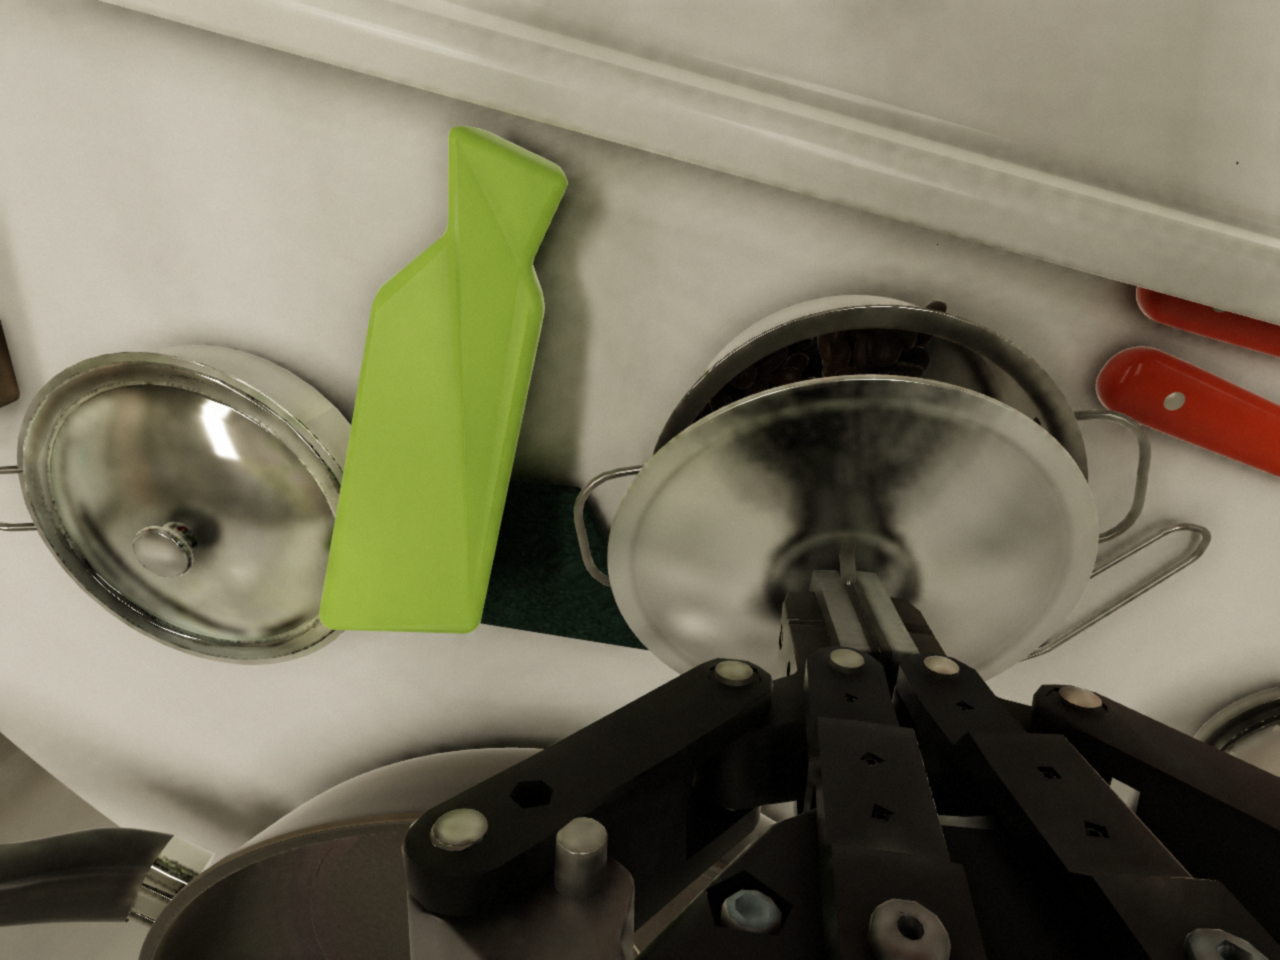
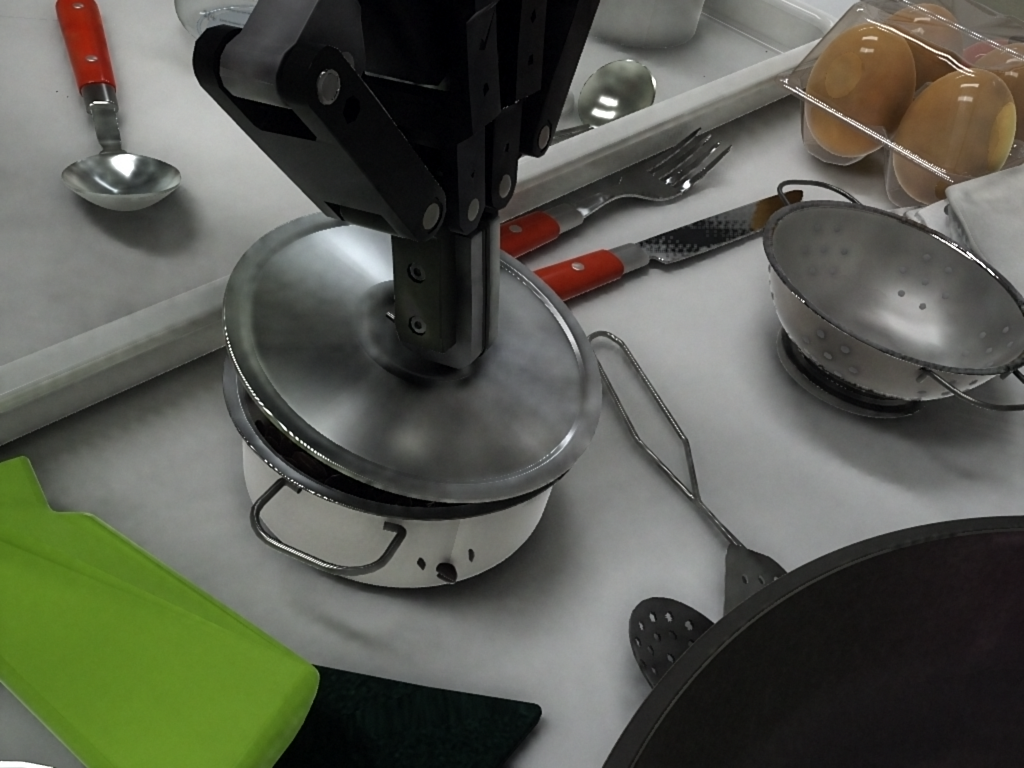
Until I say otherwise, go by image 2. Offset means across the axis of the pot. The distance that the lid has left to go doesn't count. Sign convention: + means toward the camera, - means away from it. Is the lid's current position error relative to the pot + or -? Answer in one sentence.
The error is +.

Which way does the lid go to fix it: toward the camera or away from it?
Away from the camera, 6.9 mm.

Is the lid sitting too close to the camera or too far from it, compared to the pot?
Too close

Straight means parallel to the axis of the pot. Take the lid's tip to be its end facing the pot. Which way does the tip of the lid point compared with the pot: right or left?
Left

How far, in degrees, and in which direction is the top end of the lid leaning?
10.6° to the right

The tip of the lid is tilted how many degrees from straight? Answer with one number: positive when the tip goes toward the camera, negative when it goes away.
-4.6°
